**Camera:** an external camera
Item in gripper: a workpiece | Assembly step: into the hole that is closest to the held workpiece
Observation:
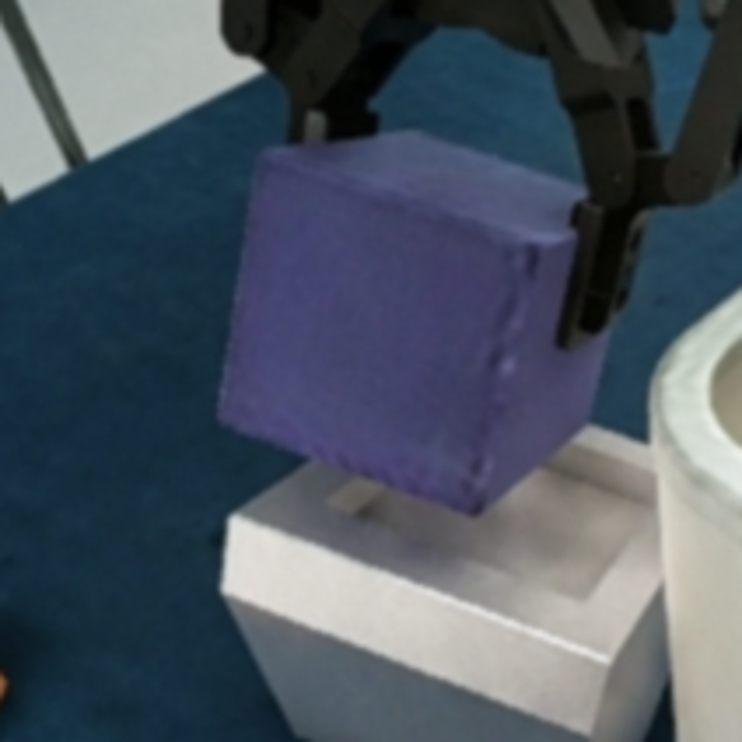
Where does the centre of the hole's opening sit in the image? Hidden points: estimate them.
(514, 490)

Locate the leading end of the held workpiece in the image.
(417, 428)

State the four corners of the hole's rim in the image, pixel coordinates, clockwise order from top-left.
(321, 503), (459, 399), (674, 479), (584, 603)

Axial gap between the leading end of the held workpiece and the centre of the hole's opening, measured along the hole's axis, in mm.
11 mm

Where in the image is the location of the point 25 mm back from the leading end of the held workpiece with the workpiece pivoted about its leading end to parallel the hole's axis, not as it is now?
(432, 346)

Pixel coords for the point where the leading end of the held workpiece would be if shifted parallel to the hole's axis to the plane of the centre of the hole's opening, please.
(411, 464)

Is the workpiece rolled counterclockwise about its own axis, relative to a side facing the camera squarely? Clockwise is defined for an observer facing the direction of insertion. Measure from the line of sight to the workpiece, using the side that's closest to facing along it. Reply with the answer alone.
no

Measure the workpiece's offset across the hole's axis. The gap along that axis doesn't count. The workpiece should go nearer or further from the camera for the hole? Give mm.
Nearer, 4 mm.

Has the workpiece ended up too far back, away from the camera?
Yes

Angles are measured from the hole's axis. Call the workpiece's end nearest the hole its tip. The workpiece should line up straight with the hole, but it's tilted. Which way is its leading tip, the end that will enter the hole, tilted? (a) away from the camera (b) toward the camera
b

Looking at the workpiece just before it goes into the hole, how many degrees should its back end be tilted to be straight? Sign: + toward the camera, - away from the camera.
+4°

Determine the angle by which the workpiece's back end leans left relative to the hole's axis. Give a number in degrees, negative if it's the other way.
-1

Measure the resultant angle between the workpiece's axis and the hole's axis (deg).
4
